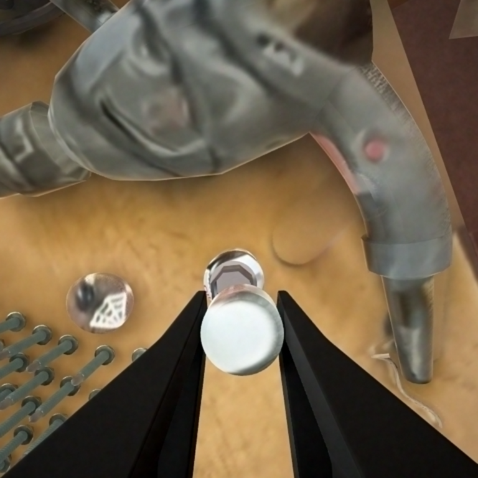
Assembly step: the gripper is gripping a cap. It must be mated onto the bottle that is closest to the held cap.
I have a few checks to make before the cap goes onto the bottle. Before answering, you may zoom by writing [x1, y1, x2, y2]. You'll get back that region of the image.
[160, 250, 300, 390]
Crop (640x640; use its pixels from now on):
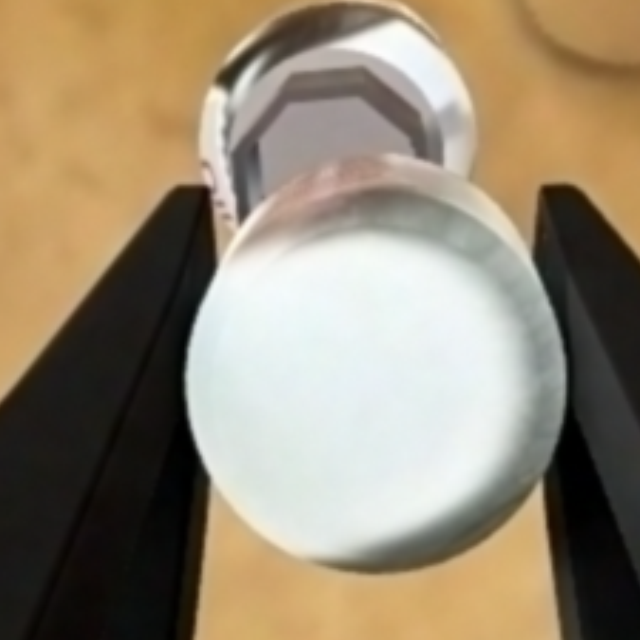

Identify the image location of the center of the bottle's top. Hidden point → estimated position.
[331, 184]

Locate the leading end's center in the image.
[377, 318]

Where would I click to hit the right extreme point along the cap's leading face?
[542, 319]

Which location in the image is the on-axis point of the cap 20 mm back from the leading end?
[375, 387]

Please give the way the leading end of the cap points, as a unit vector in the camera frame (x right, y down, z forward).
[0.02, 0.04, 1.00]

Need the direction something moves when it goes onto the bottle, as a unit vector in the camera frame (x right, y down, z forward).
[0.01, -0.02, 1.00]

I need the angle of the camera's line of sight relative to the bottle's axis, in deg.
11°

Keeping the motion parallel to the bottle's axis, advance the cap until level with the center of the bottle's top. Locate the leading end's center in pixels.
[376, 236]

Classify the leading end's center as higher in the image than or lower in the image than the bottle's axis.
lower

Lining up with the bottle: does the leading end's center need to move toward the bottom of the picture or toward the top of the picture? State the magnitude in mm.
up, 5 mm

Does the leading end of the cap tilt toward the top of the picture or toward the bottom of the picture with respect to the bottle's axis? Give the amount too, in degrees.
down, 4°

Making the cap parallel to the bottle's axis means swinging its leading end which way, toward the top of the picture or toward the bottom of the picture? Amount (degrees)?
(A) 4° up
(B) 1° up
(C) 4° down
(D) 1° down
A
